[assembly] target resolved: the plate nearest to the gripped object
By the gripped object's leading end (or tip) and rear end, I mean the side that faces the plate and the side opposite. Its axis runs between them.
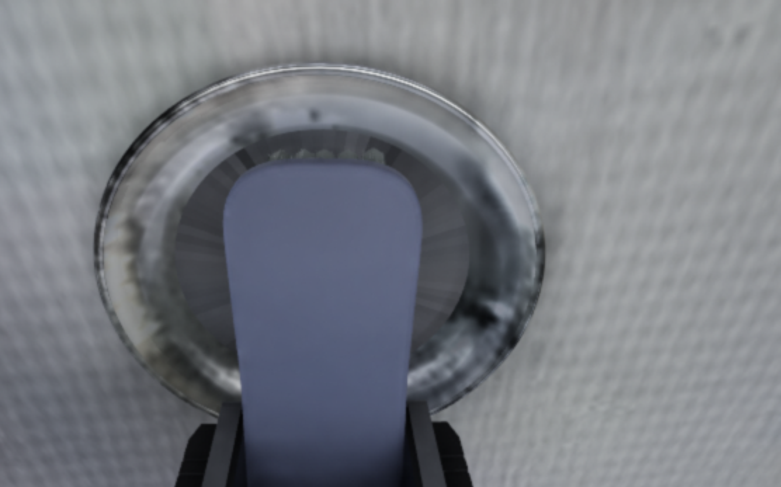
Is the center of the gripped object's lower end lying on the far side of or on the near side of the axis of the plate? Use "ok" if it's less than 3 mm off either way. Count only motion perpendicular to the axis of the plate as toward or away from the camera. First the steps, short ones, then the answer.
Leading end at (326, 312), plate at (323, 295)
Gap along the axis ≈ 17.7 mm
Pushed straight in, it lands at (326, 276)
Its miss has a component of 19.3 px to the near side
Scale that way ≈ 2.69 px/mm
Offset = 19.3 / 2.69 = 7.2 mm
So: Near side

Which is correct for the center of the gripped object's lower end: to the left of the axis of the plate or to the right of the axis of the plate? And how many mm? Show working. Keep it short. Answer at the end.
Leading end at (326, 312), plate at (323, 295)
Gap along the axis ≈ 17.7 mm
Pushed straight in, it lands at (326, 276)
Its miss has a component of 3.5 px right
Scale that way ≈ 3.29 px/mm
Offset = 3.5 / 3.29 = 1.1 mm
So: Right, 1.1 mm

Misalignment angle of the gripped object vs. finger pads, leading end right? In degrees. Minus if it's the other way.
0

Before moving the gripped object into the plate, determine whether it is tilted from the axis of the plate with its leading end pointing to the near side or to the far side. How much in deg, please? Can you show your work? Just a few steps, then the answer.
If it were straight, the gripped object would be seen about 38° from end-on
It's seen about 30° from end-on
Its rear end leans 38 - 30 = 8° to the near side, so its leading end points to the far side
So: Far side, 8°

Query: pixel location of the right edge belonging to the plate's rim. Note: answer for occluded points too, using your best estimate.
(530, 296)

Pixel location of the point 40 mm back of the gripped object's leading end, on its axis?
(325, 409)

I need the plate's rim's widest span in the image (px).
432 px

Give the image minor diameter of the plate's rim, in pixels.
358 px

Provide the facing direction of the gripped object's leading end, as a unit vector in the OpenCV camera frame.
[-0.03, -0.44, 0.90]

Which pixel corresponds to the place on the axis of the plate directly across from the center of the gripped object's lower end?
(322, 332)

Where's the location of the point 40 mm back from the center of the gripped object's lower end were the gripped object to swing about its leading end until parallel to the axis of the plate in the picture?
(326, 428)
